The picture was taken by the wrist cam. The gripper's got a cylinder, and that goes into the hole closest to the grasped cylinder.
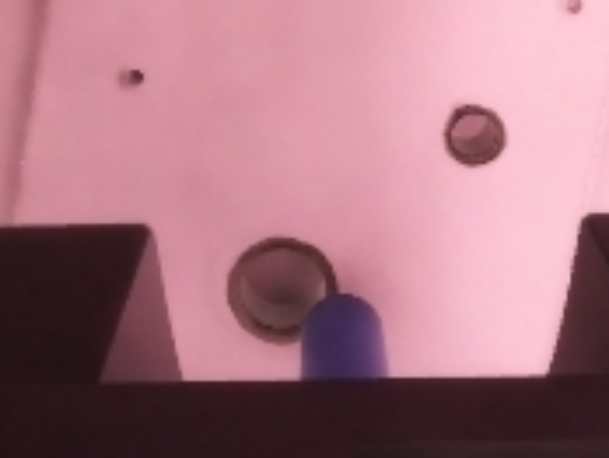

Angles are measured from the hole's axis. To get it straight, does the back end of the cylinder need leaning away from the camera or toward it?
Away from the camera
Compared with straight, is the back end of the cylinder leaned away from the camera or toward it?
Toward the camera
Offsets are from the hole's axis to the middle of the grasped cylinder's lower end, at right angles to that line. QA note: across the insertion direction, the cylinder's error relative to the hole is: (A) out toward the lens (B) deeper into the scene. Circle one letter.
B
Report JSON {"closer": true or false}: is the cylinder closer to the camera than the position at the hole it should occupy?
{"closer": false}
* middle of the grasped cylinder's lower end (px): x=342, y=334
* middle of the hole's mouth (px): x=282, y=289
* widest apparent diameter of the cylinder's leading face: 85 px
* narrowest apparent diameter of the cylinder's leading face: 82 px
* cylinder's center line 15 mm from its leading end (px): x=344, y=372
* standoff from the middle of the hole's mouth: 6.7 mm
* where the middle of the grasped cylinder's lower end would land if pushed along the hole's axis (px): x=341, y=314
